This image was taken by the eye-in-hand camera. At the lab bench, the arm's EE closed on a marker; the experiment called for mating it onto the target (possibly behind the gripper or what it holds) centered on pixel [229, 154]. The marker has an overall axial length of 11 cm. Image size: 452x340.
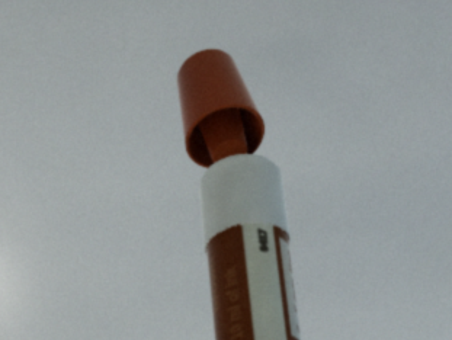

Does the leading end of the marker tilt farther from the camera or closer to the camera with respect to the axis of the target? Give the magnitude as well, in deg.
8° closer

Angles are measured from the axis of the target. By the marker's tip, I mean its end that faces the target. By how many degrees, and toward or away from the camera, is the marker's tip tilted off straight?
8 degrees, toward the camera.

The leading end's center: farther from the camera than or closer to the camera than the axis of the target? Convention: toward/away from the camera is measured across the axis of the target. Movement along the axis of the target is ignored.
Closer

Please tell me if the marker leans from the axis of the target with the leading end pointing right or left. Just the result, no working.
Right

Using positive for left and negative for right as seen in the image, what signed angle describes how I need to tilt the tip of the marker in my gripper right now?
8°
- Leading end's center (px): (239, 178)
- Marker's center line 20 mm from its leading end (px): (248, 259)
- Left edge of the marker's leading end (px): (199, 188)
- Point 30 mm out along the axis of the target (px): (258, 251)
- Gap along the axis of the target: 15.8 mm
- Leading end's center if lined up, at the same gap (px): (244, 204)
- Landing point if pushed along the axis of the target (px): (225, 128)
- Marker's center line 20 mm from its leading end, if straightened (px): (260, 248)
